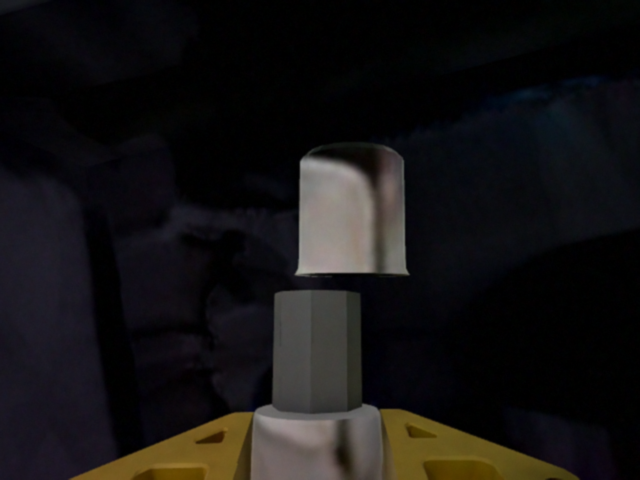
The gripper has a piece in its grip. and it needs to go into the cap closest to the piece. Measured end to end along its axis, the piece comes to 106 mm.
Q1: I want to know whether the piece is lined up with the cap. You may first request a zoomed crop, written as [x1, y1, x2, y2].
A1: [190, 190, 480, 480]
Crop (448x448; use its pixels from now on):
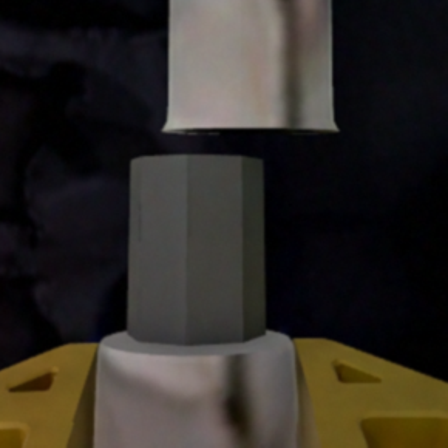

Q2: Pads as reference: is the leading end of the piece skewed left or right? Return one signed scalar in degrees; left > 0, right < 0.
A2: 0

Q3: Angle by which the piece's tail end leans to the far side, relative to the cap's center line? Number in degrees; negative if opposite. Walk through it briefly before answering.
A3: If it were straight, the piece would be seen about 90° from end-on
It's seen about 85° from end-on
Its tail end leans 90 - 85 = 5° to the near side, so its leading end points to the far side
Answer: -5

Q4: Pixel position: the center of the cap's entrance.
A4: [250, 131]

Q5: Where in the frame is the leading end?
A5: [196, 159]

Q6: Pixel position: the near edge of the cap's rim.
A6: [253, 128]

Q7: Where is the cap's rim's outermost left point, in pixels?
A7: [180, 131]

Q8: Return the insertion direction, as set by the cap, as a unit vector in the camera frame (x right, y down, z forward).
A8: [0.00, -0.99, 0.12]

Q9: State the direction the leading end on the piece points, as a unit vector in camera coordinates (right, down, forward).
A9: [-0.01, -0.98, 0.20]

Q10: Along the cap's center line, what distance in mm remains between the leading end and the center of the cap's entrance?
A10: 3.7 mm

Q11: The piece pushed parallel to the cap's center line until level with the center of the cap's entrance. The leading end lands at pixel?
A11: [196, 130]

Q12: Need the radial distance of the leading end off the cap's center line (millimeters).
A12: 7.5
